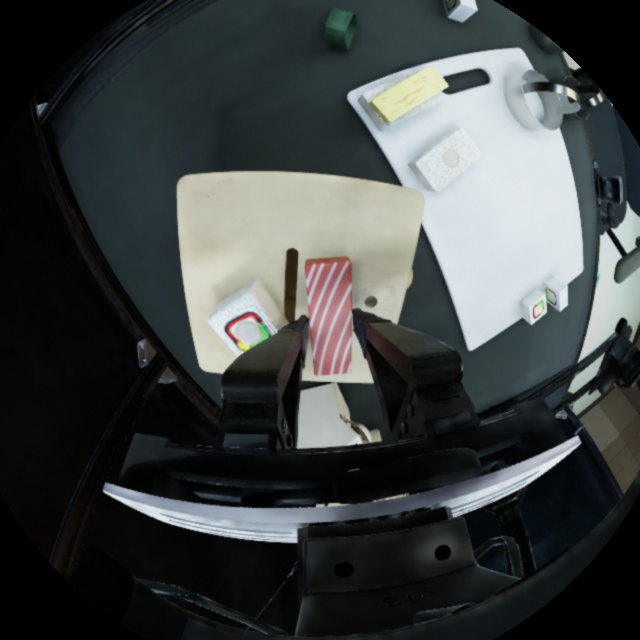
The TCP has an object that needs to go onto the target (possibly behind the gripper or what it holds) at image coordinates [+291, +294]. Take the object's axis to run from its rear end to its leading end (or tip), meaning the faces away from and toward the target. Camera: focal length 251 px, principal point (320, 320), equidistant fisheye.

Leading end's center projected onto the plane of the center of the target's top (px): (328, 308)
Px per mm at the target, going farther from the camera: 1.4
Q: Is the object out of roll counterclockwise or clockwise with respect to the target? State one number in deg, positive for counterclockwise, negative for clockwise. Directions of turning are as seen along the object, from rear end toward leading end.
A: 9
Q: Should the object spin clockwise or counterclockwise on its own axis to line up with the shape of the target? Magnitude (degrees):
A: Clockwise, 9°
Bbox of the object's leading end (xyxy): [304, 255, 349, 365]
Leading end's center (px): (329, 316)
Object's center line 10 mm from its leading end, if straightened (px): (330, 325)
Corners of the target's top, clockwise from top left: (175, 175), (428, 191), (379, 384), (200, 371)
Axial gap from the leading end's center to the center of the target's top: 11 mm
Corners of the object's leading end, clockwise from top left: (304, 258), (348, 255), (349, 363), (314, 365)
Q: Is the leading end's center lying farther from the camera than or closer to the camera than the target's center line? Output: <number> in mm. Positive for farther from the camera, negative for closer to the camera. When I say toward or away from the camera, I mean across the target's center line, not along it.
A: 9
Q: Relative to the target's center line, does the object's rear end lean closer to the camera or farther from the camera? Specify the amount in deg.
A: Closer, 1°
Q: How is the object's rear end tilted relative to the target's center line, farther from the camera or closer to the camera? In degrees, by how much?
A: Closer, 1°
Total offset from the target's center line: 26 mm
